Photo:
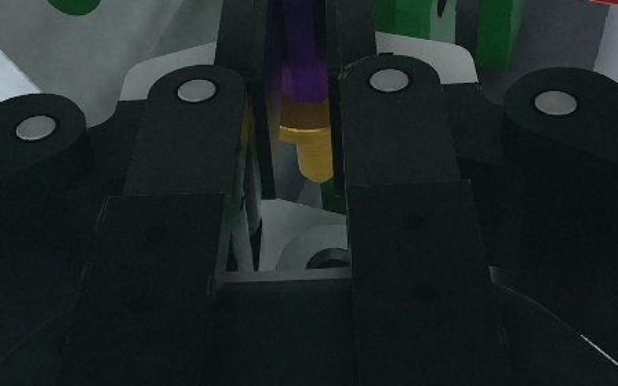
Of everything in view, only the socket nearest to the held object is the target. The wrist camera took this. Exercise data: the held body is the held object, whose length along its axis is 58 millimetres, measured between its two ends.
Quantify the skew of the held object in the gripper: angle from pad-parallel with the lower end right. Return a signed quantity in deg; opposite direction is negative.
1
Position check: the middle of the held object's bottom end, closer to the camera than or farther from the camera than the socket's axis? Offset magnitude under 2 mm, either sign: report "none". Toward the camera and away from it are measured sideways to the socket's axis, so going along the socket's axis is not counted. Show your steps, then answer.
Lower end at (320, 173), socket at (333, 271)
Gap along the axis ≈ 30.3 mm
Pushed straight in, it lands at (329, 256)
Its miss has a component of 15.6 px farther from the camera
Scale that way ≈ 3.82 px/mm
Offset = 15.6 / 3.82 = 4.1 mm
Answer: farther
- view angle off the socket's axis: 32°
